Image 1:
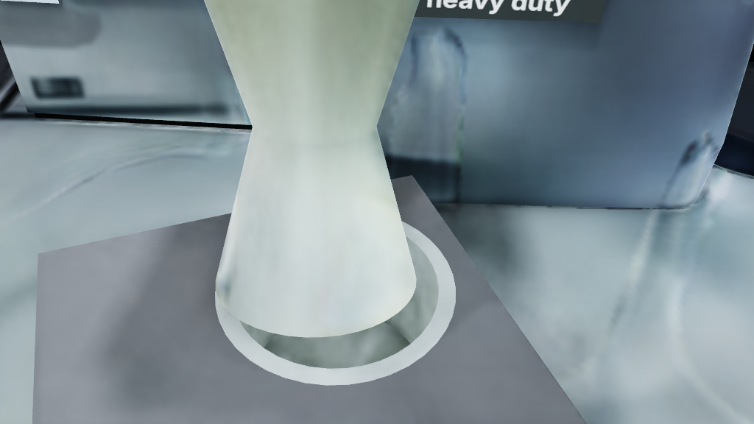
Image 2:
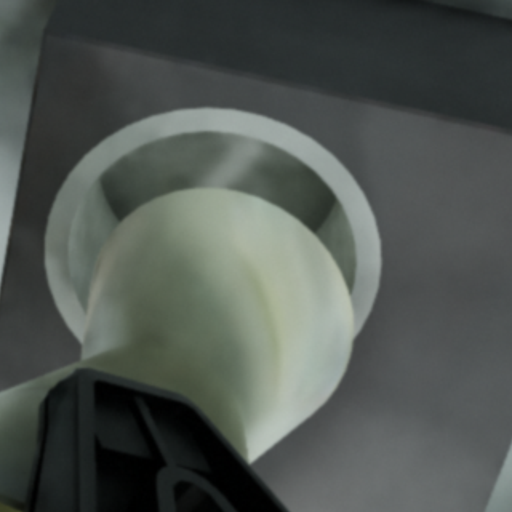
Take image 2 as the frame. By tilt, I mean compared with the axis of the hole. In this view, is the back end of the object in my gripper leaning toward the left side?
Yes
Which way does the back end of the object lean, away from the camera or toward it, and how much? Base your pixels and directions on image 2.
Toward the camera, 7 degrees.
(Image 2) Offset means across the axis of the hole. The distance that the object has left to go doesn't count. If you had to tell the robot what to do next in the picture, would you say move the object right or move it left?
I'd say move it left.
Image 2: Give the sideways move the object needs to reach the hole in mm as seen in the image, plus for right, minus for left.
-2 mm
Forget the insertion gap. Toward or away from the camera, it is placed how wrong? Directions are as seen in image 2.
Too far away from the camera
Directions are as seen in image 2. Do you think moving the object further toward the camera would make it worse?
No
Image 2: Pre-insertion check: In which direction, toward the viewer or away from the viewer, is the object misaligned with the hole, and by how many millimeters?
Away from the viewer, 6 mm
